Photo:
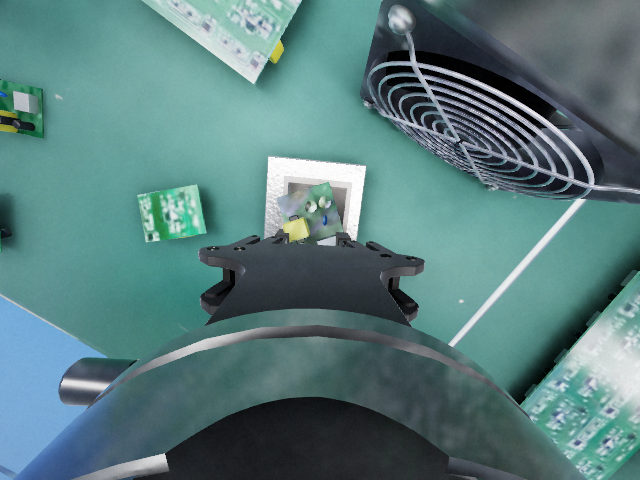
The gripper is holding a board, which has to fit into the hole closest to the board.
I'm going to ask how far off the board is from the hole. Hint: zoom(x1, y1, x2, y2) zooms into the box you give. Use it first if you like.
zoom(220, 160, 390, 330)
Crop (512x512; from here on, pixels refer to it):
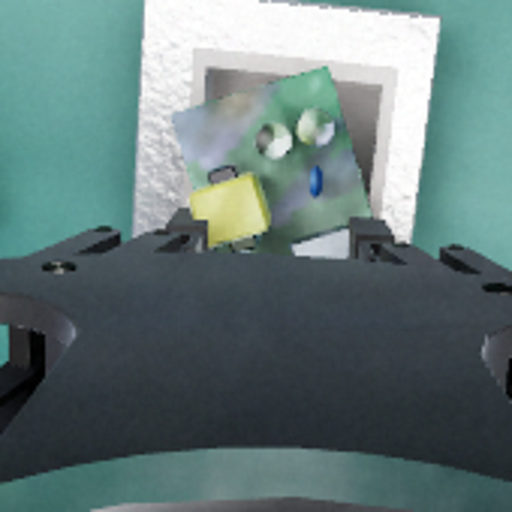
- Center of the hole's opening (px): [283, 189]
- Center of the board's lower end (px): [281, 195]
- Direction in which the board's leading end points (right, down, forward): [-0.02, -0.12, 0.99]
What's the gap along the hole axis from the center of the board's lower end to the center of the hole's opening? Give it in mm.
Unclear when looking along the axis: probably 0 to 15 mm. A side view would help.
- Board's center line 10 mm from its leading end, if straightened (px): [276, 203]
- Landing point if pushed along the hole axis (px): [284, 189]
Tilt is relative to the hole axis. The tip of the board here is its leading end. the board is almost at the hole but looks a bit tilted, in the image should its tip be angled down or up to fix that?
its tip should be angled up.
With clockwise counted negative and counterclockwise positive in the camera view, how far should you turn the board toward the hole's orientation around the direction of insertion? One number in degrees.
-22.8°
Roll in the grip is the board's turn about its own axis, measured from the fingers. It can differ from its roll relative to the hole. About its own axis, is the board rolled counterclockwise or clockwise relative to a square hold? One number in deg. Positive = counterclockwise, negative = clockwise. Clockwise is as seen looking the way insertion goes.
+20.2
